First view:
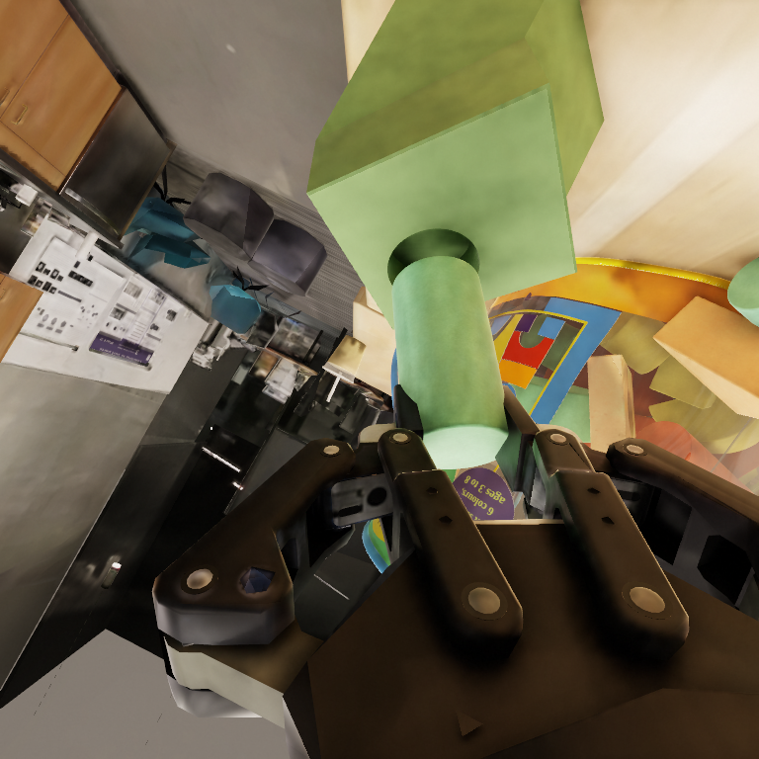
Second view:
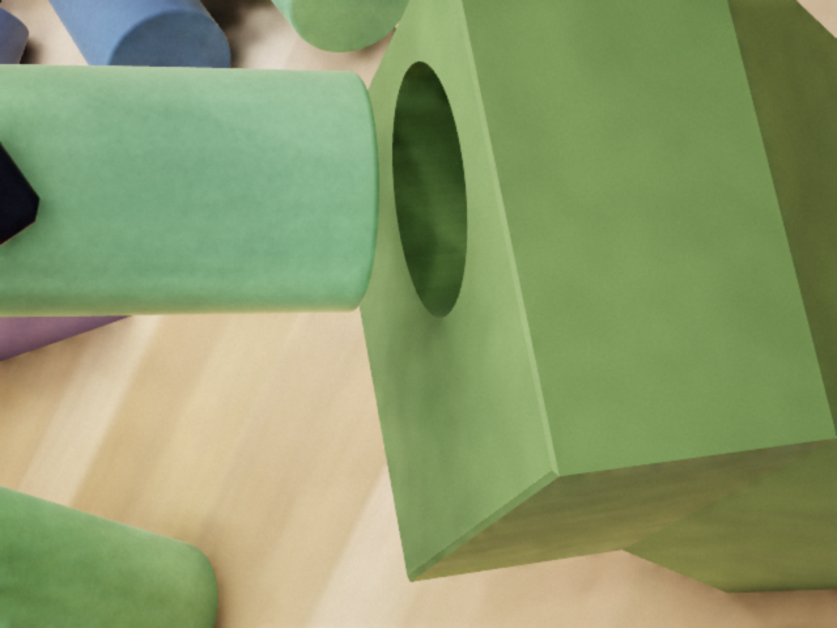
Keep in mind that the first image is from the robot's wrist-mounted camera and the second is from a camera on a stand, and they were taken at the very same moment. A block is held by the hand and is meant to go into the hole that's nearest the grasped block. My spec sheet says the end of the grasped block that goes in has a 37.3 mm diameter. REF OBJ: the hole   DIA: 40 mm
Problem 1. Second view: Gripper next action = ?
Swing the block's back end 5.5° down in the image, pivoting on its leading end. Then guide it straight in.
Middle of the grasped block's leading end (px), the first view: [435, 288]
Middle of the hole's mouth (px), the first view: [433, 268]
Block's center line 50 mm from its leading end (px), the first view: [448, 390]
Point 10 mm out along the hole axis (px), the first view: [434, 284]
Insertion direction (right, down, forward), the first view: [0.00, -0.79, 0.61]
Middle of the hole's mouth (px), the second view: [427, 190]
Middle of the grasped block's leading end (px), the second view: [354, 192]
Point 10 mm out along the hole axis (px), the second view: [365, 196]
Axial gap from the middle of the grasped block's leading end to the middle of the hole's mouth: 12 mm
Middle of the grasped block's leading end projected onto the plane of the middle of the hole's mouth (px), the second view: [426, 186]
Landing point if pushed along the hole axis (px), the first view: [433, 270]
